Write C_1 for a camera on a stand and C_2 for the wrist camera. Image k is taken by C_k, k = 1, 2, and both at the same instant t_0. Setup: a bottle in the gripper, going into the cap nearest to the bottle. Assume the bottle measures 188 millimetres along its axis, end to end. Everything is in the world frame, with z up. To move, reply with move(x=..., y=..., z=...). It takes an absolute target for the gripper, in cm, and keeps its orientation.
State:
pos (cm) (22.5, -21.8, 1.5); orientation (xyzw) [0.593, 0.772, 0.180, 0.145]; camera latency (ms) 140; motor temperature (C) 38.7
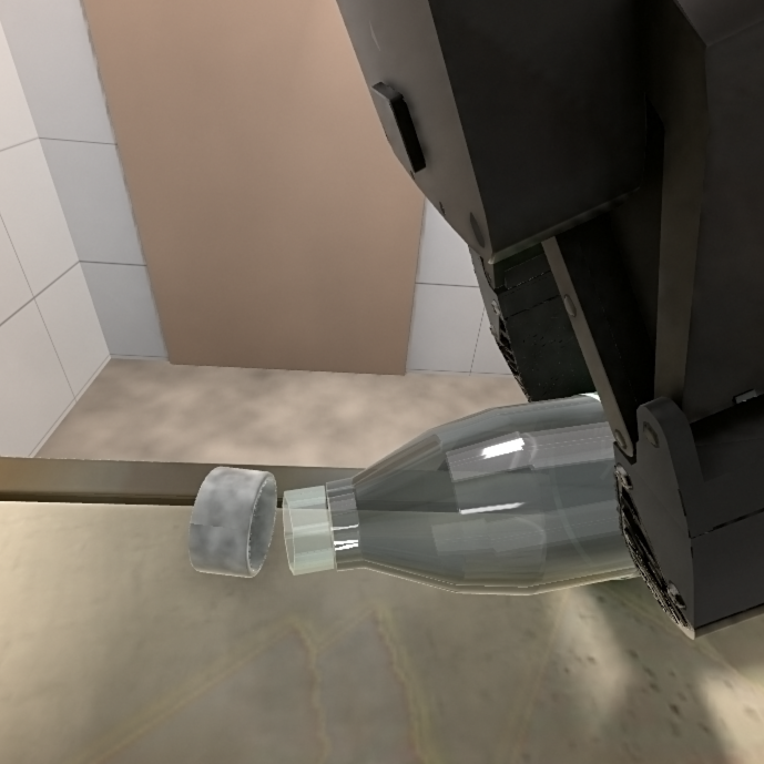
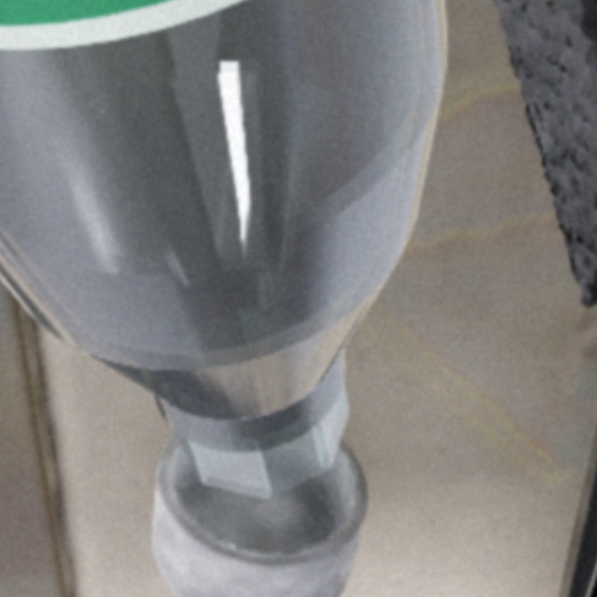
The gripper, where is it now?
(22.5, -21.8, 1.5)
